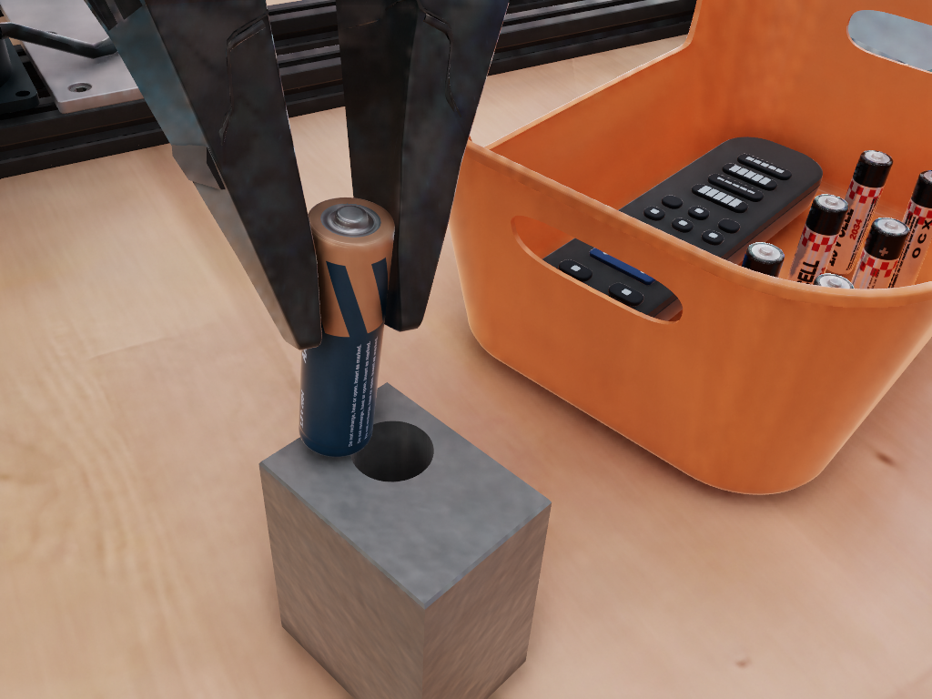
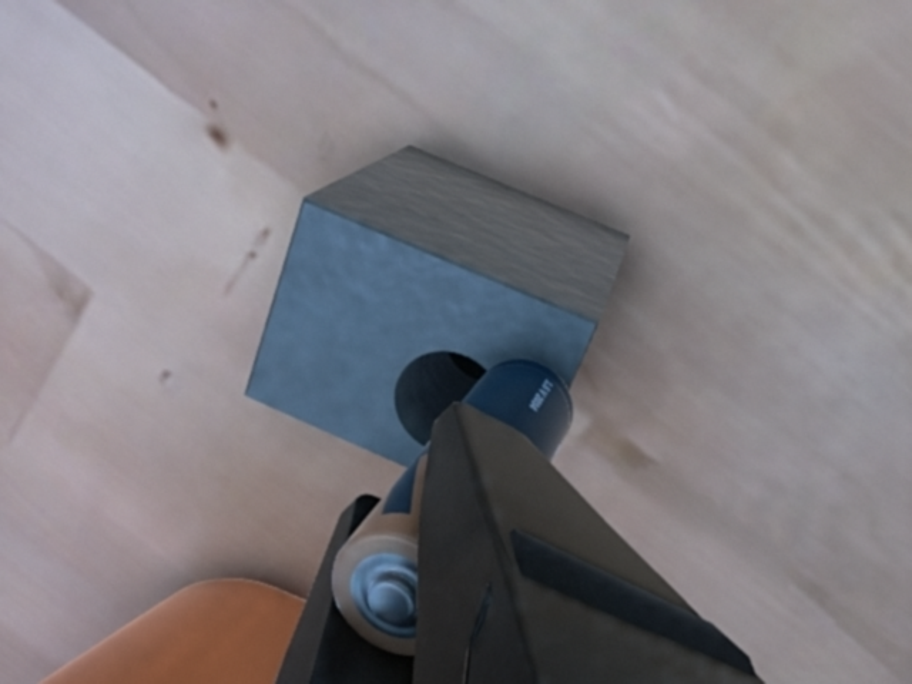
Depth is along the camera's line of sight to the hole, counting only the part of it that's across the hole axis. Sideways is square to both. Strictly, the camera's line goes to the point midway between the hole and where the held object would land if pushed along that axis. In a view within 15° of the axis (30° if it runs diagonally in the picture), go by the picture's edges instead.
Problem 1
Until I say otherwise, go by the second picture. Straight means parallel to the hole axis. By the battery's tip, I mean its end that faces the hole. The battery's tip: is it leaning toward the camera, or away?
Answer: toward

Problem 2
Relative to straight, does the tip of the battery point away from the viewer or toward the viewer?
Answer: toward

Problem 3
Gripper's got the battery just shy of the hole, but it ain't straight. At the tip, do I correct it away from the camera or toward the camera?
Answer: Away

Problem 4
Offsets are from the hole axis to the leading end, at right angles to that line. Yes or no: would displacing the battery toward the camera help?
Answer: No

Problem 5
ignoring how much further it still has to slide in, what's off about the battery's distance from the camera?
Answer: it's too close

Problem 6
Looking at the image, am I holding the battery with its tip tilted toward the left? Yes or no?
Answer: No

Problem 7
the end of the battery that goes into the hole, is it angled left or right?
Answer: right

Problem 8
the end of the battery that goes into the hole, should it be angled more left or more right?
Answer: left

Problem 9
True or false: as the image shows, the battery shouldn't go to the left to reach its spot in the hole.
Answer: False
